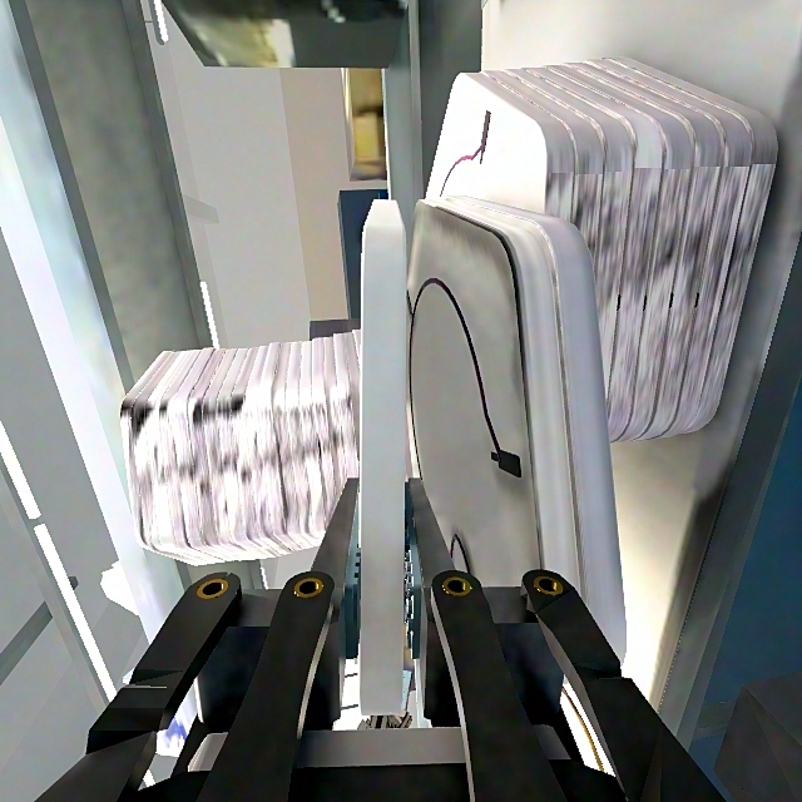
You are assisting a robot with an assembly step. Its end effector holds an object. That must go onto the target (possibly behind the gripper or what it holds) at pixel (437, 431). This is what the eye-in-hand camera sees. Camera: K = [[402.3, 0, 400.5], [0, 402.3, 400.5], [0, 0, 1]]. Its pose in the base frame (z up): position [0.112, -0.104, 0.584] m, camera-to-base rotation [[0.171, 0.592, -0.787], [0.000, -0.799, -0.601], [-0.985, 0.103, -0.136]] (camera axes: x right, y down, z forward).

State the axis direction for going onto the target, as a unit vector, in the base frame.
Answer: [0.00, 0.00, -1.00]

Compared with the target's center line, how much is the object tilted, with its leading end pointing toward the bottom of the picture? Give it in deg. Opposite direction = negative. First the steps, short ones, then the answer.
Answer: Leading end at (394, 437)
10 mm back along its center line: (377, 437)
If it were straight, that would be at (377, 439)
The difference has a component of 2.1 px toward the top of the picture
At about 1.74 px/mm, that's 2.1 / 1.74 = 1.2 mm
Its back end leans asin(1.2 / 10) = 7° that way, so its leading end points toward the bottom of the picture
Final answer: 7

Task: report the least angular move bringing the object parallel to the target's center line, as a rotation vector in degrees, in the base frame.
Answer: [2, 8, 0]

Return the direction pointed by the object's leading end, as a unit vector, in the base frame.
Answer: [0.14, -0.03, -0.99]

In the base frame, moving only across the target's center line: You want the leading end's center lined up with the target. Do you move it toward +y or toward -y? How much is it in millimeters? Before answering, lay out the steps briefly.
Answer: Move toward the bottom of the picture ≈ -0.5 mm, along [0.67, -0.74, 0.00]
Move further from the camera ≈ 2.6 mm, along [-0.74, -0.67, 0.00]
y: -0.5 × -0.74 + 2.6 × -0.67 = -1.4 mm
Final answer: -y, 1.4 mm

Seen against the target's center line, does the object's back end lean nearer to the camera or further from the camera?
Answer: Further

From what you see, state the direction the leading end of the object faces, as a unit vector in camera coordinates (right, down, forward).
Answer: [1.00, 0.01, 0.04]

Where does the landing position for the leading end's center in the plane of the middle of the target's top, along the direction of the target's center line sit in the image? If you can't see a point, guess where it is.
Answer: (438, 432)

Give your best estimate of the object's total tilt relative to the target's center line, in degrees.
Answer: 8 degrees
